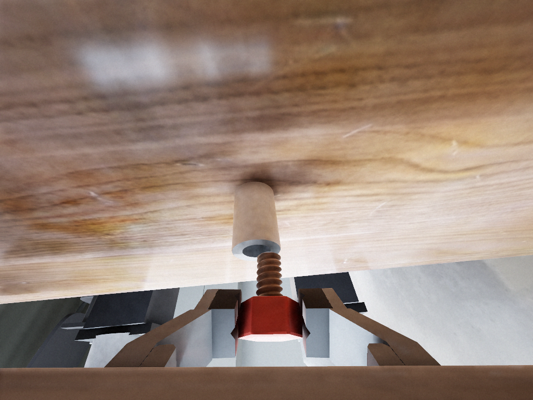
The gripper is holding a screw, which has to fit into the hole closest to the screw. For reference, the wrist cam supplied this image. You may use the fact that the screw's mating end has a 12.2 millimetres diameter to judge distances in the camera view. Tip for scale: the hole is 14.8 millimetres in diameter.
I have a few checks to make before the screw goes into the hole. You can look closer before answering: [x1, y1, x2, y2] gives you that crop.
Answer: [200, 210, 370, 380]
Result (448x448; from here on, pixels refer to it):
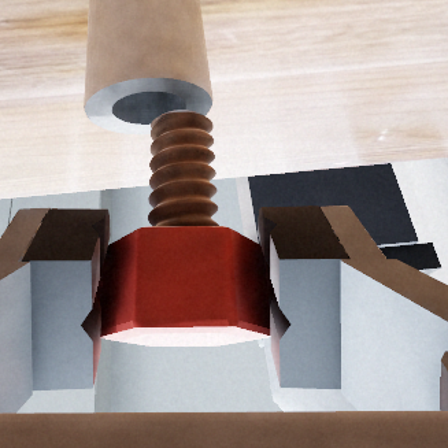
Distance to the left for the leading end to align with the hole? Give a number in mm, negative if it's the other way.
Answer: 6.3
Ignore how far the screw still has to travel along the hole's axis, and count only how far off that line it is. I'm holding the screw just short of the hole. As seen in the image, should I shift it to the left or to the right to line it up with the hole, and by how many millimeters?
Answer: To the left, 6.3 mm
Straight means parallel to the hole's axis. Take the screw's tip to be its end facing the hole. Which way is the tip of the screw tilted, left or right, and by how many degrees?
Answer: Right, 4 degrees
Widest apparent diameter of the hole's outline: 75 px
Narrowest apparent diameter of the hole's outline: 33 px
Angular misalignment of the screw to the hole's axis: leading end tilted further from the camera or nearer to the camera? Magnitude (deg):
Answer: Further, 2 degrees
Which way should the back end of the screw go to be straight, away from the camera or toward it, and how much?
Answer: Away from the camera, 2 degrees.
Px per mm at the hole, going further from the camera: 2.2
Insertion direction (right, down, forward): [-0.07, -0.76, 0.65]
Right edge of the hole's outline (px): (186, 106)
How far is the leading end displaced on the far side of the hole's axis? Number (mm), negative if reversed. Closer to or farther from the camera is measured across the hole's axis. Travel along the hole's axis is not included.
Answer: 0.3
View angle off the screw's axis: 65 degrees
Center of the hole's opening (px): (149, 108)
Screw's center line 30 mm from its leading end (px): (184, 305)
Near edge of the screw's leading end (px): (181, 106)
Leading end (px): (181, 121)
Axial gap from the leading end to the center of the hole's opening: 3.0 mm
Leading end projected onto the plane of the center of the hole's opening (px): (180, 107)
